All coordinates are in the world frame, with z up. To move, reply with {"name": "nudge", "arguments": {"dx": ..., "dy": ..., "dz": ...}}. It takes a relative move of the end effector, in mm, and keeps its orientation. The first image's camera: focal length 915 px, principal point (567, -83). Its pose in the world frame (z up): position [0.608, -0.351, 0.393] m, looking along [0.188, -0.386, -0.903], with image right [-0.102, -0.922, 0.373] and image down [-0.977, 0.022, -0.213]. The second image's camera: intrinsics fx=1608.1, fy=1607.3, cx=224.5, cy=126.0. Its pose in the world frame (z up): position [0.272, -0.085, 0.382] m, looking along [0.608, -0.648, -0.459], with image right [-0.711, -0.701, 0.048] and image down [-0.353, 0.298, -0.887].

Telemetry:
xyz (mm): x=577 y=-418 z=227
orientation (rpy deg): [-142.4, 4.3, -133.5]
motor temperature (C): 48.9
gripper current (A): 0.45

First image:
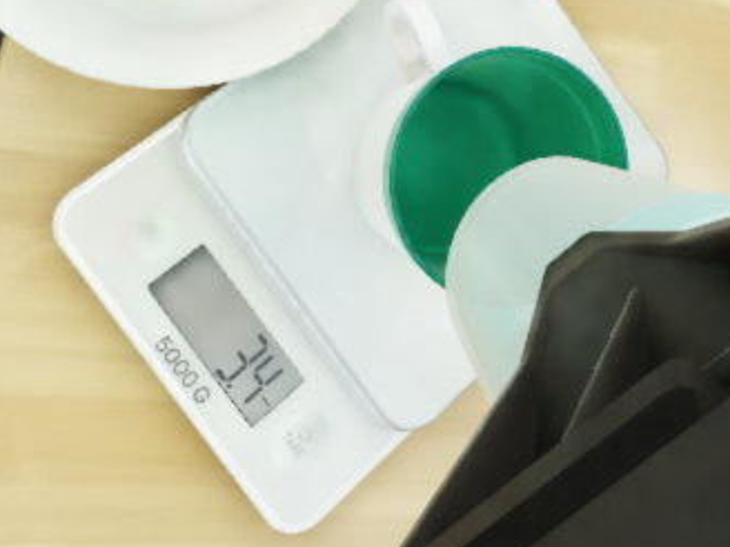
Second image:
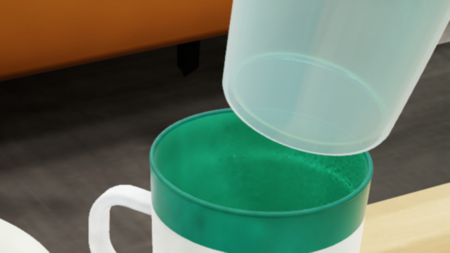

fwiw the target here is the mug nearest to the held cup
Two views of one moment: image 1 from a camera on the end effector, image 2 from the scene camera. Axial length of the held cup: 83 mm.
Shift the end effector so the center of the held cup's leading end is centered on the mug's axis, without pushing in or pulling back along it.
{"name": "nudge", "arguments": {"dx": 21, "dy": -4, "dz": 0}}
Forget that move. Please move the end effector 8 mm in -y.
{"name": "nudge", "arguments": {"dx": 0, "dy": -8, "dz": 0}}
